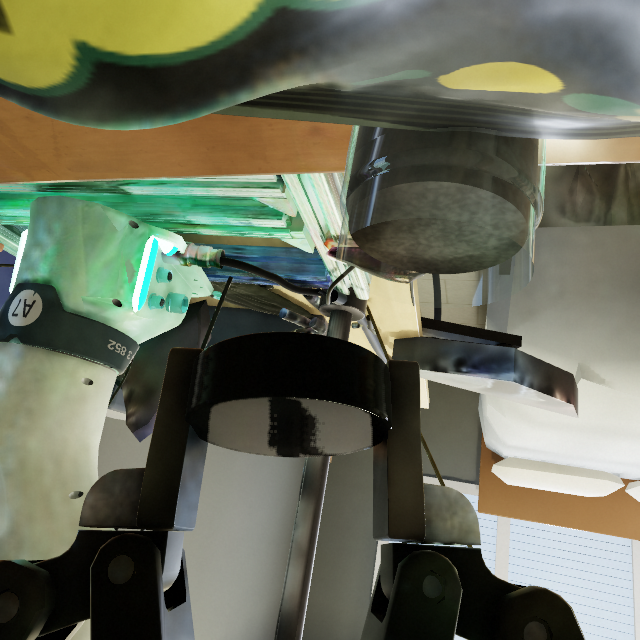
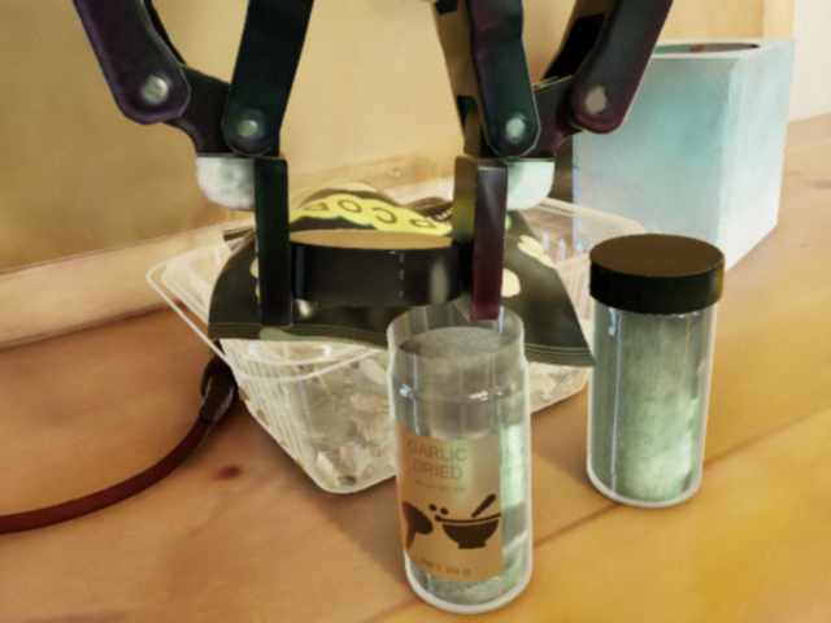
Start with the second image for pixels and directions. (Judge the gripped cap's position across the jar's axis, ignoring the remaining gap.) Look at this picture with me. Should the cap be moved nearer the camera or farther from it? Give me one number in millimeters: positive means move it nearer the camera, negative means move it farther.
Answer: -23 mm
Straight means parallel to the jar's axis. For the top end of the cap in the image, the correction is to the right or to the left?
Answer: left
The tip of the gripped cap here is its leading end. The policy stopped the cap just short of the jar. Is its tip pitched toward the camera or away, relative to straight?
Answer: Its tip is pitched toward the camera.
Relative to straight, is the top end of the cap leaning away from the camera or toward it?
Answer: It leans 12 degrees away from the camera.
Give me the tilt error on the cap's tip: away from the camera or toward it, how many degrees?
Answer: Toward the camera, 12°
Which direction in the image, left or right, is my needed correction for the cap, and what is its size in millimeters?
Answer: Right, 21 mm
